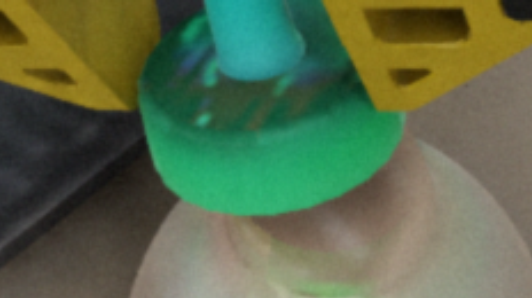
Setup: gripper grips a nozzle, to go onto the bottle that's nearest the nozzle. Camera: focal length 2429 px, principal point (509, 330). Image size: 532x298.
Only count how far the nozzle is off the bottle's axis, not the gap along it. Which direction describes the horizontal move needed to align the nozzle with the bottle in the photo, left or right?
Right
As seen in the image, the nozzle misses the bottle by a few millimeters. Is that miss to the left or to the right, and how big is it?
To the left, 6 mm
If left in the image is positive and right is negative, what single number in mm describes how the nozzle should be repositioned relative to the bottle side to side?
-6 mm
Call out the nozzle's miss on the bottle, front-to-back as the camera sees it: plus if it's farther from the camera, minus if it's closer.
+2 mm
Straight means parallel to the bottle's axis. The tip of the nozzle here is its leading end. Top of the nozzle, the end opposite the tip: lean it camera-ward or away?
Camera-ward
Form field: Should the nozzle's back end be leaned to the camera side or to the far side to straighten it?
The back end should be leaned 19° to the camera side.
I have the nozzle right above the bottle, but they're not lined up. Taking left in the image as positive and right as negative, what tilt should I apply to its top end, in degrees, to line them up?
-6°
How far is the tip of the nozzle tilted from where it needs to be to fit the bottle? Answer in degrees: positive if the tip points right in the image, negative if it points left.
+6°
